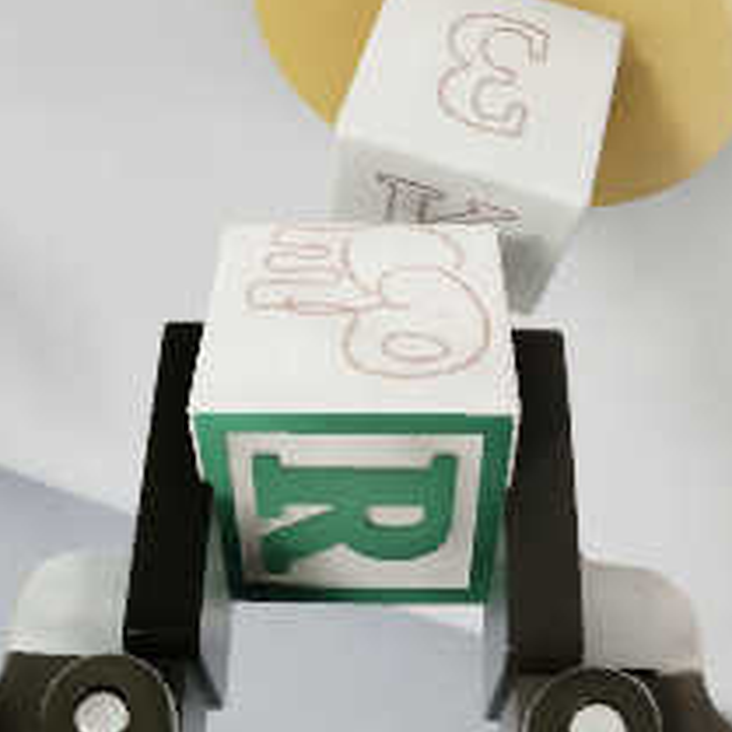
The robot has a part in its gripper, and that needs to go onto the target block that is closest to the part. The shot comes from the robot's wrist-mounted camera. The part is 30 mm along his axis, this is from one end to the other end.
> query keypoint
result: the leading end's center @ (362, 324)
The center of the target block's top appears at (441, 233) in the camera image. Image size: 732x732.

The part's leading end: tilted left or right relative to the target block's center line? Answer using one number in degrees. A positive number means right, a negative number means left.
-11
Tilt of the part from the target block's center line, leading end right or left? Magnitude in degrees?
11° left
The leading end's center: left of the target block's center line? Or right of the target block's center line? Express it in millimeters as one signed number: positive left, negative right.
+6
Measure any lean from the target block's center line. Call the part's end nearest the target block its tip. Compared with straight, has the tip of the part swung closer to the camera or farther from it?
farther
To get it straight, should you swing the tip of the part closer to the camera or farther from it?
closer
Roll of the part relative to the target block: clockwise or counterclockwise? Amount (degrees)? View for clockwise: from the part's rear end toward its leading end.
10° counterclockwise
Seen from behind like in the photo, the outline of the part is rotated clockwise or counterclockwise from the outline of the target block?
counterclockwise
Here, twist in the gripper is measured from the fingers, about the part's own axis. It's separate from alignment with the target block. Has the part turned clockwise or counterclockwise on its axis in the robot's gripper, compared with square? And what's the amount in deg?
1° counterclockwise
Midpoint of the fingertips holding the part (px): (363, 373)
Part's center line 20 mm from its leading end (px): (358, 444)
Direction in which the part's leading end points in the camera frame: [0.07, -0.69, 0.72]
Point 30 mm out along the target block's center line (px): (374, 452)
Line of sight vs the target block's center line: 58°
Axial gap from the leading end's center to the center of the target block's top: 15 mm
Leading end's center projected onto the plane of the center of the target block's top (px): (395, 223)
